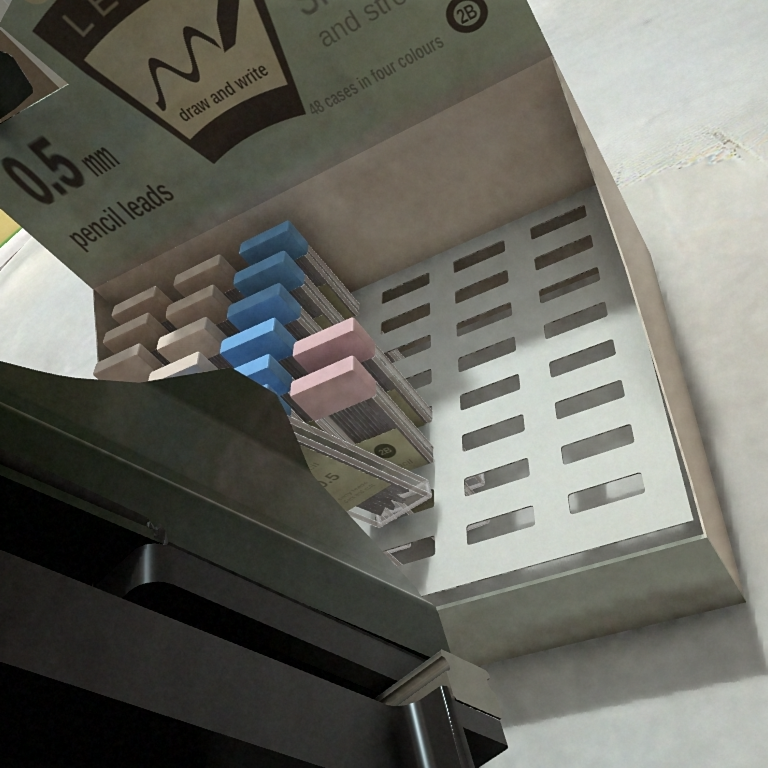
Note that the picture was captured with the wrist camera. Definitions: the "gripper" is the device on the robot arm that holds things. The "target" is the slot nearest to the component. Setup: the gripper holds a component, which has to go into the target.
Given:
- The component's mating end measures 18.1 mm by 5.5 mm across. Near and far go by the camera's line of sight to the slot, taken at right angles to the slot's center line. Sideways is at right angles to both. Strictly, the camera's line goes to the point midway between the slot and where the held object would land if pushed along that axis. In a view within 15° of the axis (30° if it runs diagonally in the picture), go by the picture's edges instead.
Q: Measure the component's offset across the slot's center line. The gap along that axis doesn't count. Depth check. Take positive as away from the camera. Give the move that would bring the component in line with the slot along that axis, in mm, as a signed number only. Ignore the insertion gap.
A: +2.4
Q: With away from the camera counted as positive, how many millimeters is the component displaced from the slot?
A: -2.4 mm
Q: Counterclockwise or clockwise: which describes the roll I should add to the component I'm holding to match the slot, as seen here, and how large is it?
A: Clockwise, 6°.
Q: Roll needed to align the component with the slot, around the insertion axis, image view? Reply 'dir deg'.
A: cw 6
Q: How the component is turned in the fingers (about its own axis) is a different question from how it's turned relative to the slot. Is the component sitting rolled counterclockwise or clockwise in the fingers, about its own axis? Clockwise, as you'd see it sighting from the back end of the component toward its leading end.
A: clockwise
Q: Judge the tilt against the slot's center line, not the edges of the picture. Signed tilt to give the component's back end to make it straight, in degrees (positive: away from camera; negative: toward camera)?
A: +5°
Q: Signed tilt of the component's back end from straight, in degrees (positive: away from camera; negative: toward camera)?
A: -5°
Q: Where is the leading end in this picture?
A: (404, 504)
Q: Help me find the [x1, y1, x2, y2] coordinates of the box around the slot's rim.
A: [374, 489, 434, 525]
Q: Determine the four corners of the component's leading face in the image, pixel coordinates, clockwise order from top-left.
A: (375, 510), (429, 478), (434, 497), (379, 529)
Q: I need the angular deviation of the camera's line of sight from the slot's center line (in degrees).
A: 45 deg
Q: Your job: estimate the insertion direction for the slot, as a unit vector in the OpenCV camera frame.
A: [0.51, 0.59, 0.63]
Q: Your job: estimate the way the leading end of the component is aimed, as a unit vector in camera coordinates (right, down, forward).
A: [0.64, 0.35, 0.68]
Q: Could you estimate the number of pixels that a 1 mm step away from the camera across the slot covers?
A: 2.8
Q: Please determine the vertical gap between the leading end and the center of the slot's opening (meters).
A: 0.0032 m
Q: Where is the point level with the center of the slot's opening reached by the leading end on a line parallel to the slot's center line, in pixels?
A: (410, 510)
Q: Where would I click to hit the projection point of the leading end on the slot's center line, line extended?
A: (398, 500)
